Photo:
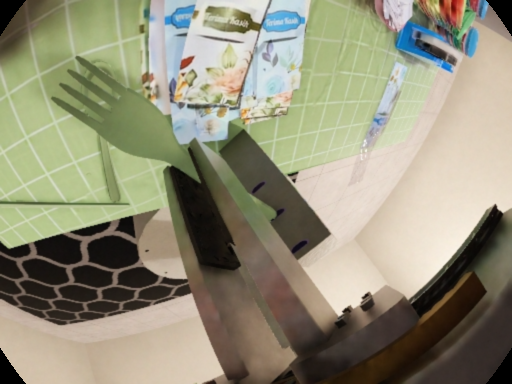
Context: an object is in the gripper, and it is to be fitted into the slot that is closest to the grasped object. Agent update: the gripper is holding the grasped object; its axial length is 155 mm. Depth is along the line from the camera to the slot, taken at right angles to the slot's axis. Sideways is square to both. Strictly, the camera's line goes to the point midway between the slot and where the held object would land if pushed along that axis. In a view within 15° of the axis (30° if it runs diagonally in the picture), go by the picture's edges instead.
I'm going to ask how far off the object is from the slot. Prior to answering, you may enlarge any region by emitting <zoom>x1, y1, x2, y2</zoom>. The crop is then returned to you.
<zoom>220, 170, 320, 270</zoom>
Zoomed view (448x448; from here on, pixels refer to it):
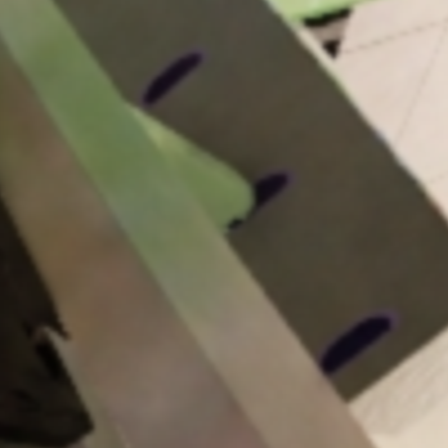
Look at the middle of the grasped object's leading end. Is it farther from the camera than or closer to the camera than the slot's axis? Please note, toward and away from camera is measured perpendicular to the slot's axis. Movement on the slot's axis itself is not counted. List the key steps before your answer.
Leading end at [233, 220], slot at [254, 198]
Gap along the axis ≈ 15.8 mm
Pushed straight in, it lands at [268, 240]
Its miss has a component of 34.0 px closer to the camera
Scale that way ≈ 4.65 px/mm
Offset = 34.0 / 4.65 = 7.3 mm
=> closer
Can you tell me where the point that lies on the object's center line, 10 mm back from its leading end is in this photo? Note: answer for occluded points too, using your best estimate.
[206, 203]
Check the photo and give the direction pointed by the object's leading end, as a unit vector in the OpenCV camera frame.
[0.51, 0.39, 0.77]
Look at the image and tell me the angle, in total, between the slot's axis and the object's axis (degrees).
3
